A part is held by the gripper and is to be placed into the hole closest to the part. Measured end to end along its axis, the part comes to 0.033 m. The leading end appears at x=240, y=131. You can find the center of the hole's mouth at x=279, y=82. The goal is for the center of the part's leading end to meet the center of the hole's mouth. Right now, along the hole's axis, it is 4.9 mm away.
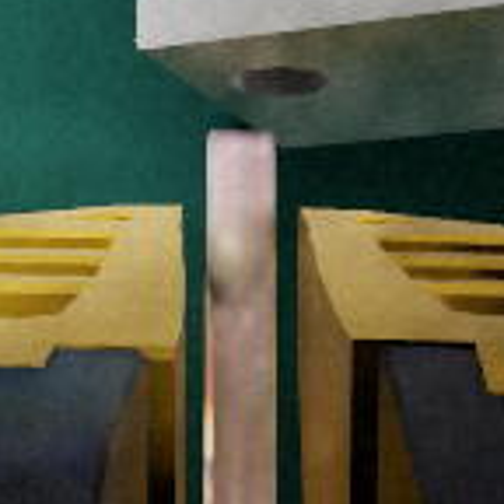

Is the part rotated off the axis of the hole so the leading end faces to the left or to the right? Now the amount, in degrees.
Right, 1°
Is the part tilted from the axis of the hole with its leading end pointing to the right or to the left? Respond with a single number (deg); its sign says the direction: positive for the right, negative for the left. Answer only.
1
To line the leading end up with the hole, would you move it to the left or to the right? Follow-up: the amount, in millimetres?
Right, 3 mm
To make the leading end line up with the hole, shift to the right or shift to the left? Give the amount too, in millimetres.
Right, 3 mm
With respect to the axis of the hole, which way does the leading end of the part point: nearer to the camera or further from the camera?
Nearer
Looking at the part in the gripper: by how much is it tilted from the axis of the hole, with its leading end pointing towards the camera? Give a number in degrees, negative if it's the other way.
15
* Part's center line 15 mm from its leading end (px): x=240, y=322
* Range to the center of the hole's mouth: 12.7 cm
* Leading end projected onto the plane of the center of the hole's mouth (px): x=239, y=73
